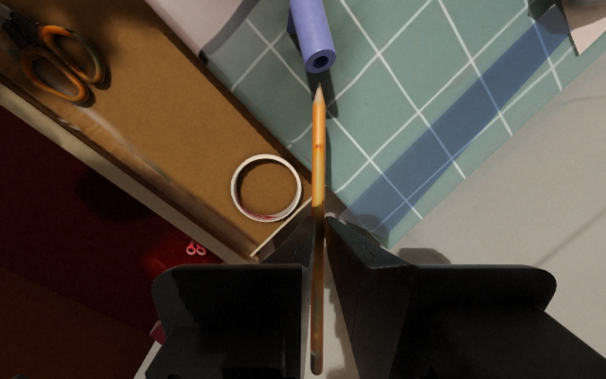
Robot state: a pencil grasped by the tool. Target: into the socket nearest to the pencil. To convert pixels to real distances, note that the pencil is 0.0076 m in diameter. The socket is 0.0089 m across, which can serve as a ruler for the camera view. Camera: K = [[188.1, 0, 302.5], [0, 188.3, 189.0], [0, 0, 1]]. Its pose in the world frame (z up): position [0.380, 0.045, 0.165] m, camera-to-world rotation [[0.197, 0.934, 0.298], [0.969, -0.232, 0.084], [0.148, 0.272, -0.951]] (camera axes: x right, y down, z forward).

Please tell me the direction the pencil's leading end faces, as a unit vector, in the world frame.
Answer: [-0.94, 0.24, -0.26]

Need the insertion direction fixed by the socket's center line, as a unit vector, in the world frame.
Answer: [-0.94, 0.00, -0.34]

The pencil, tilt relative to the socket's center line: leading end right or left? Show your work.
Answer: Leading end at (319, 81)
50 mm back along its center line: (318, 169)
If it were straight, that would be at (340, 166)
The difference has a component of 22.3 px left
At about 1.78 px/mm, that's 22.3 / 1.78 = 12.5 mm
Its rear end leans asin(12.5 / 50) = 14° that way, so its leading end points right
Answer: right

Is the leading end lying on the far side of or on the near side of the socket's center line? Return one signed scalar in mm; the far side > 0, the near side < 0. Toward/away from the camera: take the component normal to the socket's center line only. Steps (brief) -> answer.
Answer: Leading end at (319, 81), socket at (320, 62)
Gap along the axis ≈ 7.0 mm
Pushed straight in, it lands at (316, 70)
Its miss has a component of 5.8 px to the far side
Scale that way ≈ 1.14 px/mm
Offset = 5.8 / 1.14 = 5.1 mm
Answer: +5.1

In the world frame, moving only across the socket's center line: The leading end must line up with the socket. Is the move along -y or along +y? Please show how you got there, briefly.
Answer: Move right ≈ 3.2 mm, along [-0.11, 0.95, 0.30]
Move to the far side ≈ -5.1 mm, along [0.32, 0.32, -0.89]
y: 3.2 × 0.95 + -5.1 × 0.32 = 1.4 mm
Answer: +y
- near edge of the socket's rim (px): (319, 56)
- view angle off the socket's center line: 56 degrees
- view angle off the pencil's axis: 61 degrees
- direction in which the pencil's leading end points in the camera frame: [0.01, -1.00, -0.01]
